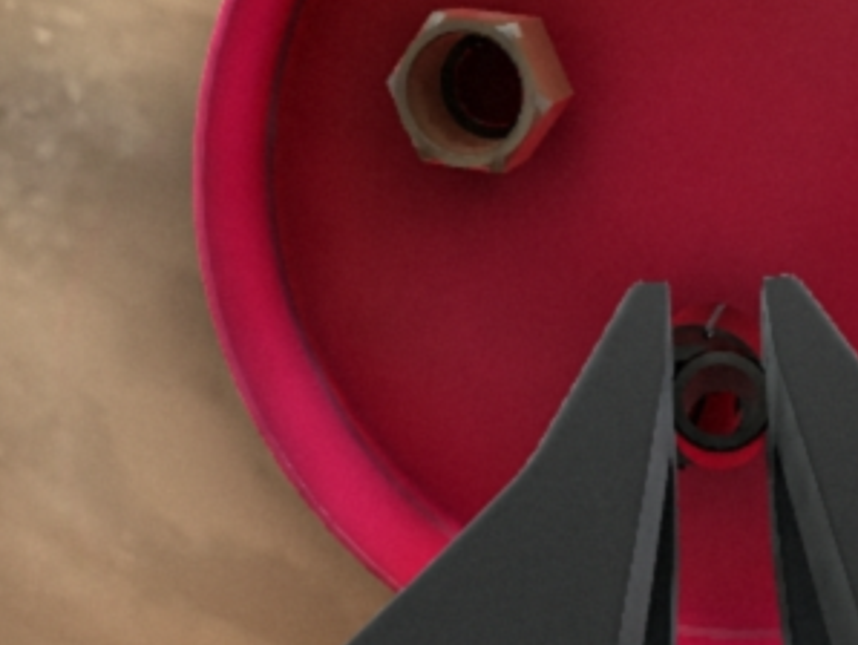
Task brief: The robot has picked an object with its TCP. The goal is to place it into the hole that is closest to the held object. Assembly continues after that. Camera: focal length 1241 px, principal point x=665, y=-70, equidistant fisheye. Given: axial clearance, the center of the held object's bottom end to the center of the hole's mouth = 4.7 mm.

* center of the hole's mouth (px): x=691, y=405
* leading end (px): x=720, y=422
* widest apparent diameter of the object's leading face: 97 px
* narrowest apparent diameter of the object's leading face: 93 px
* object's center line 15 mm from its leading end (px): x=720, y=399
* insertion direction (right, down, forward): [0.16, 0.02, 0.99]
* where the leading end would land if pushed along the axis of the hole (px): x=725, y=406
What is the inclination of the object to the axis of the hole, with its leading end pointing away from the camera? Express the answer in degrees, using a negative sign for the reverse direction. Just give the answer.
+30
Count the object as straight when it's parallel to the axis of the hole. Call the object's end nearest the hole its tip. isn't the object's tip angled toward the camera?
no
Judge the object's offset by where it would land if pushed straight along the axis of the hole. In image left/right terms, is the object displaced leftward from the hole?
No
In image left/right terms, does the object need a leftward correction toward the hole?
Yes
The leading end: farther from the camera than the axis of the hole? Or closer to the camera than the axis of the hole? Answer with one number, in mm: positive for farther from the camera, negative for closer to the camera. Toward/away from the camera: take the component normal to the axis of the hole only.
-1.2
